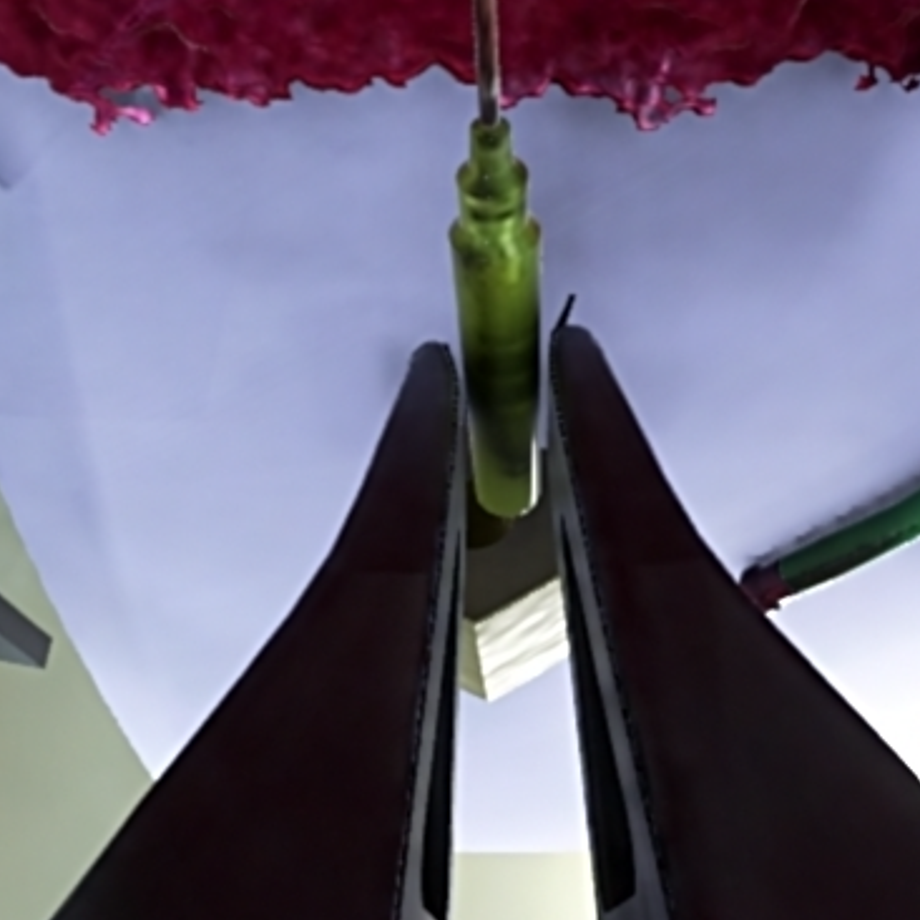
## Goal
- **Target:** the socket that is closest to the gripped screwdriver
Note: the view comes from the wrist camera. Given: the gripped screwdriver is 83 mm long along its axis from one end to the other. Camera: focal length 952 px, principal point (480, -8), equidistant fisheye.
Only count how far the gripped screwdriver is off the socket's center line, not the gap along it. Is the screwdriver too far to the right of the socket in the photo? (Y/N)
Y
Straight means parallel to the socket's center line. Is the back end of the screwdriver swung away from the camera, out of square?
Yes
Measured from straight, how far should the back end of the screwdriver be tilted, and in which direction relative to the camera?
3°, toward the camera
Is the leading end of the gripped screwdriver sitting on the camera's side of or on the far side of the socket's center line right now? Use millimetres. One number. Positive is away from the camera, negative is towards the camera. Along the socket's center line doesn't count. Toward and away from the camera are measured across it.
-4
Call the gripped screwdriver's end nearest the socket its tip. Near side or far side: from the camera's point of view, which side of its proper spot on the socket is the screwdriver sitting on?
Near side
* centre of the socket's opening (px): (472, 514)
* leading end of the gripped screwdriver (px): (508, 492)
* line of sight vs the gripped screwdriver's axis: 31°
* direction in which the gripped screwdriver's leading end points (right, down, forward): [0.05, 0.88, 0.48]
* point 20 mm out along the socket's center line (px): (463, 444)
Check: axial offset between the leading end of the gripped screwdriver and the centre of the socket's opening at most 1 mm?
no
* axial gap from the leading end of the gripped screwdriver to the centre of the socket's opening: 13 mm
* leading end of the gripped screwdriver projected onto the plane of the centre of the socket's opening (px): (511, 535)
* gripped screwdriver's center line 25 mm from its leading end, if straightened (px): (501, 386)
